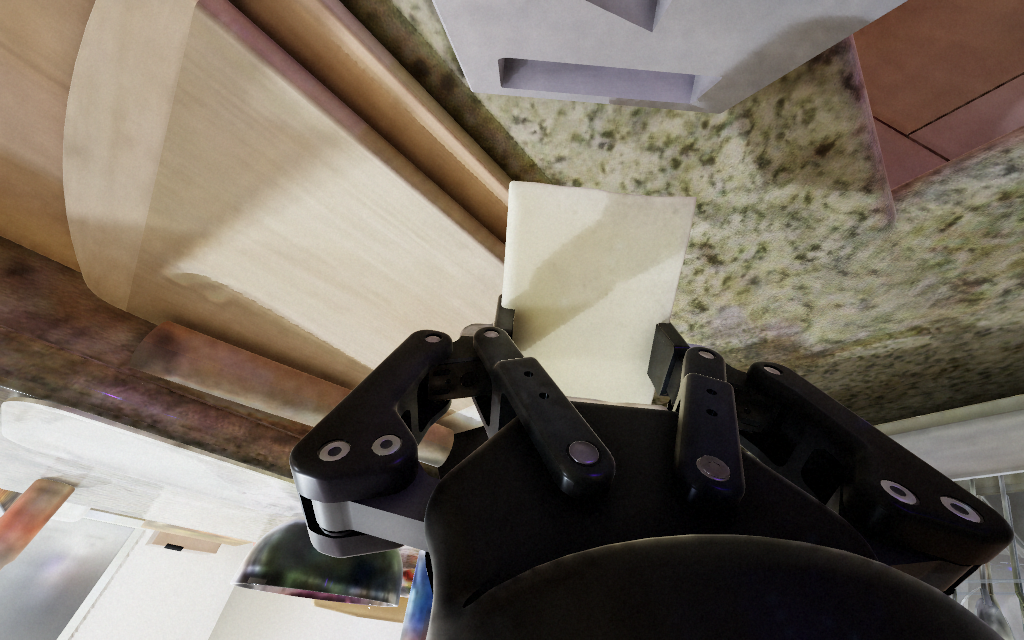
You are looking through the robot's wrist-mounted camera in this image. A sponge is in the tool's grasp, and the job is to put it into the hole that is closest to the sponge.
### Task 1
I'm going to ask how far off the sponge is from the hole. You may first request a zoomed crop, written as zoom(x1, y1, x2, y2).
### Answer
zoom(360, 10, 850, 500)
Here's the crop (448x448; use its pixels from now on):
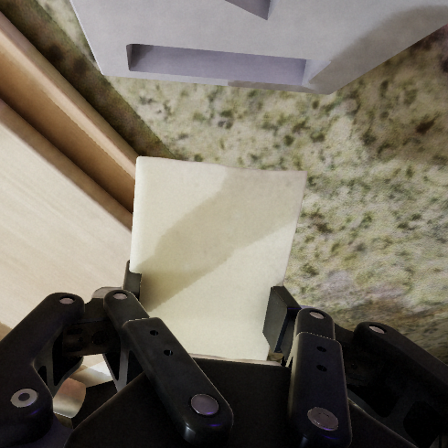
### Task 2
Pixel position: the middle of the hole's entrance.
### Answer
(221, 66)
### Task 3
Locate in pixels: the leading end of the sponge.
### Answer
(217, 165)
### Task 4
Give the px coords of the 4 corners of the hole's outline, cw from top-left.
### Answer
(123, 42), (335, 60), (302, 86), (129, 70)
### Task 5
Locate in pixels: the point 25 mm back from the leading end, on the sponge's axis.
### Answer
(209, 223)
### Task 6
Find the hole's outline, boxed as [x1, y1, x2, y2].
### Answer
[123, 42, 335, 86]
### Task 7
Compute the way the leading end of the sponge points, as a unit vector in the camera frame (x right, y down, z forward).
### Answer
[0.09, -0.96, -0.27]
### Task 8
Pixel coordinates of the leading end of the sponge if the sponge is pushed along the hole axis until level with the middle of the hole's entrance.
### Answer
(230, 76)
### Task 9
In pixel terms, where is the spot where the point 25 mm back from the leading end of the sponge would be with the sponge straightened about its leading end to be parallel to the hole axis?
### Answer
(209, 223)
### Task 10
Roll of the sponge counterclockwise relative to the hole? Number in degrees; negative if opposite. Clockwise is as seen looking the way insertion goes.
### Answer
-1
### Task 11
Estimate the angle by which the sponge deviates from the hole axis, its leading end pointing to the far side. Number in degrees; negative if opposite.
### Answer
-1
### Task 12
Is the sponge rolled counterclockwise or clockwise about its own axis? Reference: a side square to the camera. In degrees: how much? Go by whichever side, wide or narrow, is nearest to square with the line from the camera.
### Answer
10 degrees clockwise
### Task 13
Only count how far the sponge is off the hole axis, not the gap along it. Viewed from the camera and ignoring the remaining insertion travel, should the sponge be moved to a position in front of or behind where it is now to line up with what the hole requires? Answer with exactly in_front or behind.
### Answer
in_front
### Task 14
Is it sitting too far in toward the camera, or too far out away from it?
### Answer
Too far out away from it
